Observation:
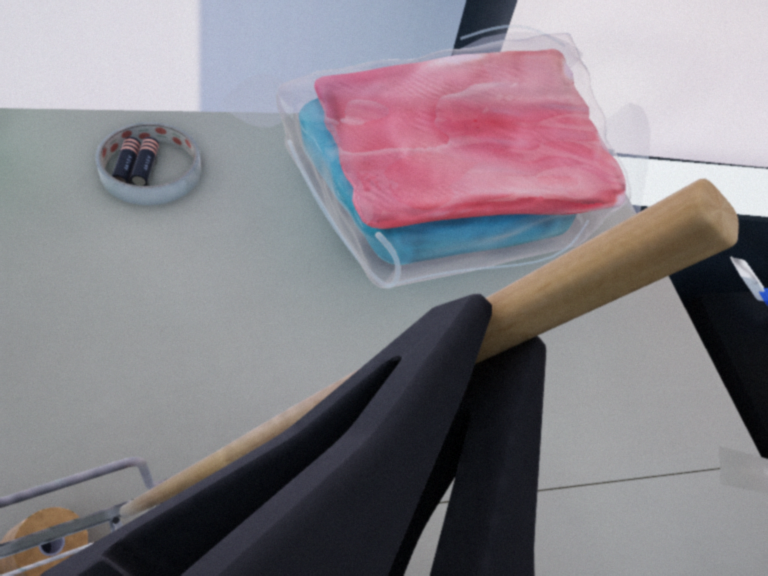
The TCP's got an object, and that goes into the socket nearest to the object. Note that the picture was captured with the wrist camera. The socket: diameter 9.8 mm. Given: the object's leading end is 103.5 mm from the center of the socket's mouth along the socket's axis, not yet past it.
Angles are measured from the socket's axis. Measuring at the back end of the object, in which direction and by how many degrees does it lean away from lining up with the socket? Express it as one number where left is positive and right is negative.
+3°
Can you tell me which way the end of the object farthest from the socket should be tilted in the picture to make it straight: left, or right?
Right
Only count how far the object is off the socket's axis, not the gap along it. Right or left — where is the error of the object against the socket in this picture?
Right
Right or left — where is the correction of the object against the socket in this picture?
Left
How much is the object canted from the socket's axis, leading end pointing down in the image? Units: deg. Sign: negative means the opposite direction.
-1
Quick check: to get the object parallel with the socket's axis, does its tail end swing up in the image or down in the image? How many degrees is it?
1° up
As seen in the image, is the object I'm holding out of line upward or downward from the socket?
downward
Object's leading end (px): [125, 511]
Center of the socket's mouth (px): [51, 542]
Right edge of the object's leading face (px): [132, 512]
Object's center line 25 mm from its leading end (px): [146, 501]
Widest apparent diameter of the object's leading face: 14 px
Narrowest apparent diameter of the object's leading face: 13 px
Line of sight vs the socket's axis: 14°
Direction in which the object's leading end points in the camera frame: [-0.57, 0.39, 0.72]
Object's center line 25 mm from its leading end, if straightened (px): [149, 499]
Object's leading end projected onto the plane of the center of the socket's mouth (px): [54, 546]
